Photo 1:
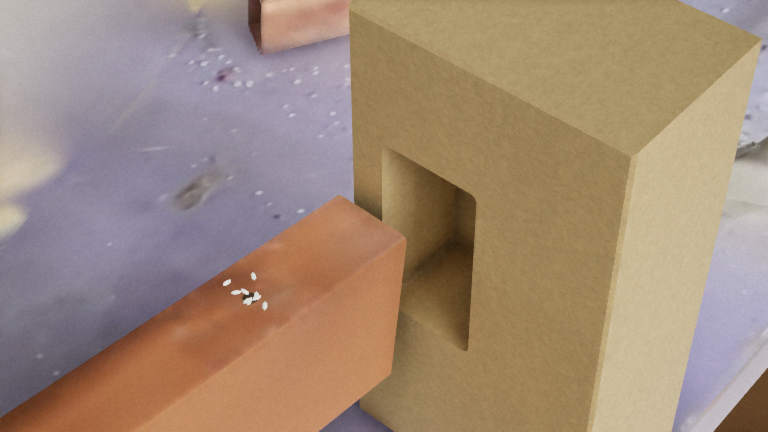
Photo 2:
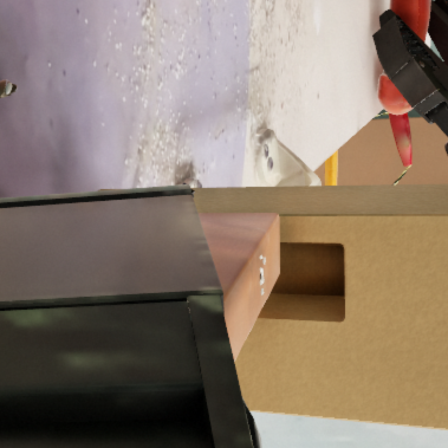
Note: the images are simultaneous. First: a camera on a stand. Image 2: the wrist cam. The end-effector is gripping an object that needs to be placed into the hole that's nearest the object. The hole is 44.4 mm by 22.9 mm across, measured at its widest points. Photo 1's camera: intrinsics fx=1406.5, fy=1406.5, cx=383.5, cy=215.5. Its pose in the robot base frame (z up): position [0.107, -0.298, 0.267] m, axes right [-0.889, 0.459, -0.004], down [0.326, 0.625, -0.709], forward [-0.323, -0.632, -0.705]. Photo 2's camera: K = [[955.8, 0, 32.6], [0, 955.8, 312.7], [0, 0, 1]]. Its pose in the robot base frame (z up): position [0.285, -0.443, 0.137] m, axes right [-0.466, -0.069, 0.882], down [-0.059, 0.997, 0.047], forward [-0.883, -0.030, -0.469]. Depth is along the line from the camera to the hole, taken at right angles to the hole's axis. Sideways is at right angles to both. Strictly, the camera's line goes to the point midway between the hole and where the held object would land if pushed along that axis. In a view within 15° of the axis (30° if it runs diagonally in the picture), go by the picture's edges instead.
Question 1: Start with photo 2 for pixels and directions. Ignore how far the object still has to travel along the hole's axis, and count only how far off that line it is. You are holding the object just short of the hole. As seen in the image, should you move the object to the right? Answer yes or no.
Yes
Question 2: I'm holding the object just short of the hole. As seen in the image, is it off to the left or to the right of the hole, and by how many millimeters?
To the left, 15.8 mm
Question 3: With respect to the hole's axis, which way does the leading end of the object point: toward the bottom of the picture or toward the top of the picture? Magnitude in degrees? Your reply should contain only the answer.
down, 1 degree
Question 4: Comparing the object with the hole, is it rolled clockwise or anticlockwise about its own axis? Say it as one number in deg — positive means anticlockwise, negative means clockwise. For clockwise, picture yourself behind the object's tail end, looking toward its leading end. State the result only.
-1
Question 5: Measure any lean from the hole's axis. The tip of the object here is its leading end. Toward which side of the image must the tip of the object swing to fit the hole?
Right
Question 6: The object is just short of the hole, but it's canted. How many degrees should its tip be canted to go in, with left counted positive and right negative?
-6°
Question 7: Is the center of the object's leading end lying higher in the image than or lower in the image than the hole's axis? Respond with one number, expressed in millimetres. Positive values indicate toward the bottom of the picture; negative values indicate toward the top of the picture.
-10.0
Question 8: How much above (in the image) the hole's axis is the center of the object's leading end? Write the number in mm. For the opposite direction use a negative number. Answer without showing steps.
10.0
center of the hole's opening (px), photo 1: (426, 252)
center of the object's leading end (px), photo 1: (364, 287)
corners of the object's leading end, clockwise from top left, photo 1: (337, 192), (407, 237), (390, 376), (327, 331)
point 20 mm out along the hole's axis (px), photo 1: (359, 310)
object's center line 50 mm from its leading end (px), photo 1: (184, 419)
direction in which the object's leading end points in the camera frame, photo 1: [0.66, -0.46, 0.60]
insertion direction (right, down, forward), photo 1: [0.65, -0.54, 0.53]
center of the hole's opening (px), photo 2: (264, 280)
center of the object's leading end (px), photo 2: (208, 244)
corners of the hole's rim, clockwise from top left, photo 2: (188, 241), (344, 243), (345, 322), (192, 314)
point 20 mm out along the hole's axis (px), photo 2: (245, 302)
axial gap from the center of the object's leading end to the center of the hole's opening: 5.2 mm
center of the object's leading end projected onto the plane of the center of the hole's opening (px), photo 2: (213, 240)
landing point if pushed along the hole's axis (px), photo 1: (381, 273)
